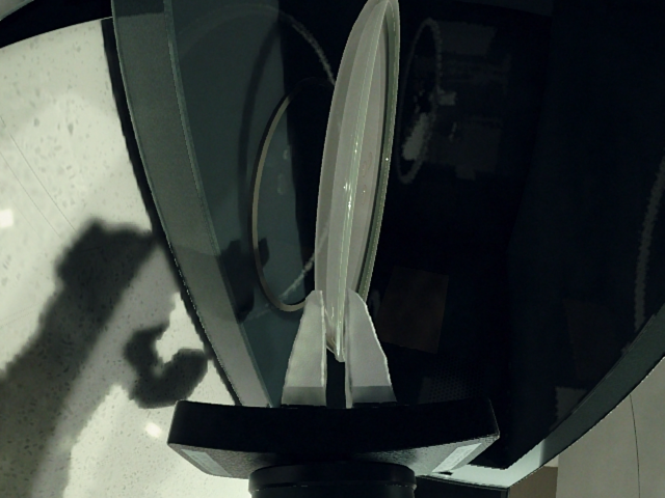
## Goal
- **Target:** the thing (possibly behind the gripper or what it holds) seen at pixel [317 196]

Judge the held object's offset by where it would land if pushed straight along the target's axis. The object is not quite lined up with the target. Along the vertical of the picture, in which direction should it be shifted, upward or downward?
Downward
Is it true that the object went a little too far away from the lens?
Yes
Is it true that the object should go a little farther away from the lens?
No
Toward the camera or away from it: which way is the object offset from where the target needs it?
Away
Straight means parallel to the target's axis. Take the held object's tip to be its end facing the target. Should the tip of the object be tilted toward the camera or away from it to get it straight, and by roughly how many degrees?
Away from the camera, 7.6°
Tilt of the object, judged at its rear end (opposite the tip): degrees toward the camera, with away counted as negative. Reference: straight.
-7.6°
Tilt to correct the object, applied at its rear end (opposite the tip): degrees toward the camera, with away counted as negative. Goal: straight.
7.6°
